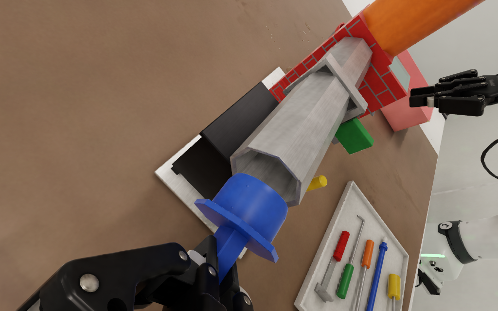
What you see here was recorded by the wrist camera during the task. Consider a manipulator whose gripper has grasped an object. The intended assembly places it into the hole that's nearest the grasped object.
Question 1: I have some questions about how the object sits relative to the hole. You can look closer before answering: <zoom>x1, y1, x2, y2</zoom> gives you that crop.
<zoom>160, 80, 350, 270</zoom>
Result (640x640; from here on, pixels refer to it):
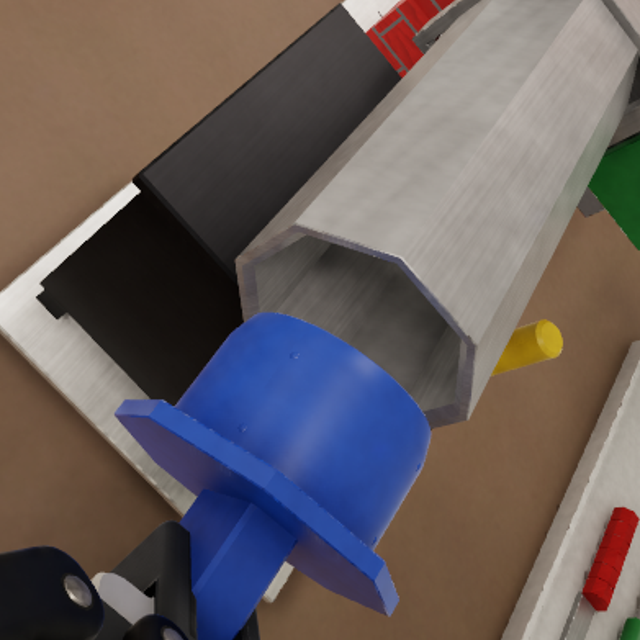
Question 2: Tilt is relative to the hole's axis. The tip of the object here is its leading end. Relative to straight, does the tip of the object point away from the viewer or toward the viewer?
toward
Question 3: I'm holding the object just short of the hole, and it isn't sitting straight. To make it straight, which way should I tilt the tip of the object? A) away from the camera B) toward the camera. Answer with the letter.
A
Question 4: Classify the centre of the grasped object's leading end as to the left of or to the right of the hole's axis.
right
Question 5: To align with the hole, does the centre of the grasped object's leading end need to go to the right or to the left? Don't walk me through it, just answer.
left
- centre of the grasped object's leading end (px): (337, 381)
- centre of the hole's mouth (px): (348, 339)
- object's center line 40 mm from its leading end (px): (226, 544)
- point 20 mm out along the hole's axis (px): (303, 402)
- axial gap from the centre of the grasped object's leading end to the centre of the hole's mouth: 11.1 mm
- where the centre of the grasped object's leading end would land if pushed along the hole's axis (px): (360, 346)
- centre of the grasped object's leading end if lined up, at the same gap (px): (324, 373)
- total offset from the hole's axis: 3.3 mm
